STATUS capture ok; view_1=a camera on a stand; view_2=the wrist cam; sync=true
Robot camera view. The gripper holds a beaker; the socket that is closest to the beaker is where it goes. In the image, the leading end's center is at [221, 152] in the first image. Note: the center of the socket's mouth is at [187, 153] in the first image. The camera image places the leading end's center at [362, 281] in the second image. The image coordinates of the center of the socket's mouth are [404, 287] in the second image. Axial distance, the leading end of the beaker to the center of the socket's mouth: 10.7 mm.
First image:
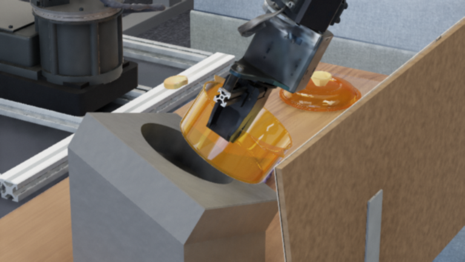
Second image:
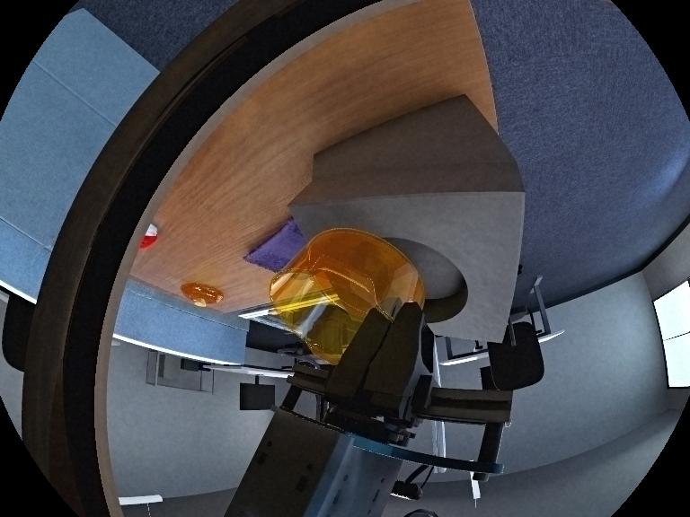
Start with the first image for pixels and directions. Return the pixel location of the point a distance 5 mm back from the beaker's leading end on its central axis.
[224, 147]

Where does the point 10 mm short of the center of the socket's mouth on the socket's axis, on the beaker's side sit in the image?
[193, 142]

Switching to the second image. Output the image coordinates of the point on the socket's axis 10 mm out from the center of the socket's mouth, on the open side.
[399, 299]

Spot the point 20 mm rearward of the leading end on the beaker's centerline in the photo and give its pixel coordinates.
[348, 304]

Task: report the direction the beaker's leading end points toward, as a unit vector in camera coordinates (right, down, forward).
[0.45, -0.62, 0.64]

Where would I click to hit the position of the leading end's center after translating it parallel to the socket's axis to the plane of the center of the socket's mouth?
[368, 268]

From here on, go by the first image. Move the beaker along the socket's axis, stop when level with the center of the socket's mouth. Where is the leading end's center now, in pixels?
[214, 163]

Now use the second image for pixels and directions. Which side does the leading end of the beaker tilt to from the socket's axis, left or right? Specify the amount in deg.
2° right

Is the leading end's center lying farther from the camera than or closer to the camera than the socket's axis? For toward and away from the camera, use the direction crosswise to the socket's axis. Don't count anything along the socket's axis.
Closer

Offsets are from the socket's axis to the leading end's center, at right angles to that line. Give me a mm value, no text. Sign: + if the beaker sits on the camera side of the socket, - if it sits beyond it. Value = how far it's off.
3

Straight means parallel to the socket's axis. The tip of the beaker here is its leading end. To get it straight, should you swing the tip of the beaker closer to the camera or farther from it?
closer

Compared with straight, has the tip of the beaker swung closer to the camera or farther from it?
farther

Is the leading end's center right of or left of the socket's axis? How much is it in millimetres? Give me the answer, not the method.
26 mm left

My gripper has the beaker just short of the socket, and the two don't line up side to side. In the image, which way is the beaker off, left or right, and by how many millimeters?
Left, 26 mm

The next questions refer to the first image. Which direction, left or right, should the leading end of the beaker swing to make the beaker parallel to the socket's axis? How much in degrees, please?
5° right

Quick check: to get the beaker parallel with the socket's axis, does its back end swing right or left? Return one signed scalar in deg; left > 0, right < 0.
5
